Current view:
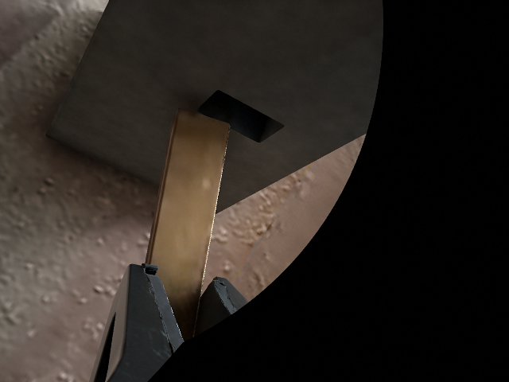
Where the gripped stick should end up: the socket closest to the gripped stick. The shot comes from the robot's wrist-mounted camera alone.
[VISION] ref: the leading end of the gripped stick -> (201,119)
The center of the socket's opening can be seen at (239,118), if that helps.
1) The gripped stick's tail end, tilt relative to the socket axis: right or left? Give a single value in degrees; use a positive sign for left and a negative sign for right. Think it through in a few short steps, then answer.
Leading end at (201,119)
30 mm back along its center line: (179,247)
If it were straight, that would be at (157,239)
The difference has a component of 22.6 px right
At about 4.79 px/mm, that's 22.6 / 4.79 = 4.7 mm
Its tail end leans asin(4.7 / 30) = 9° that way, so its leading end points left
=> -9
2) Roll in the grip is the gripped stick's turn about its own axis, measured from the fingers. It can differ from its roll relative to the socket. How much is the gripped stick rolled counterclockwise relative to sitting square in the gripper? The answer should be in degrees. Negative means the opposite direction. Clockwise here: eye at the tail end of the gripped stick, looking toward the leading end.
6
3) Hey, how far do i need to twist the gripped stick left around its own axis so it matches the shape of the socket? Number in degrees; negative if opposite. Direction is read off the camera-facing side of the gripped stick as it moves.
-8
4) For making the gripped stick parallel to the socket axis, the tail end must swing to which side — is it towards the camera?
Yes
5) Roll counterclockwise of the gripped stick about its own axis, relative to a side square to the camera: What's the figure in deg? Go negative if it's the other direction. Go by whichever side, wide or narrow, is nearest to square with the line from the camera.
-10
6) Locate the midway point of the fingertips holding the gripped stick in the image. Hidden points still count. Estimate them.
(172,294)
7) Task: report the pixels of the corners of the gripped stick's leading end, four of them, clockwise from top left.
(178,106), (231,120), (222,131), (171,118)
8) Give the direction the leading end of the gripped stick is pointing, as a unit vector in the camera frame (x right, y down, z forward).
[0.13, -0.94, 0.31]
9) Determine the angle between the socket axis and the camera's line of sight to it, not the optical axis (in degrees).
60°
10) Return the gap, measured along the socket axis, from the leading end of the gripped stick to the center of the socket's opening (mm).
2.7 mm
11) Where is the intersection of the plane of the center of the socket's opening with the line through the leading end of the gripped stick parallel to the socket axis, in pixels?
(204,109)
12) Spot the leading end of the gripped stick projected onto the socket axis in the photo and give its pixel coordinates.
(236,127)
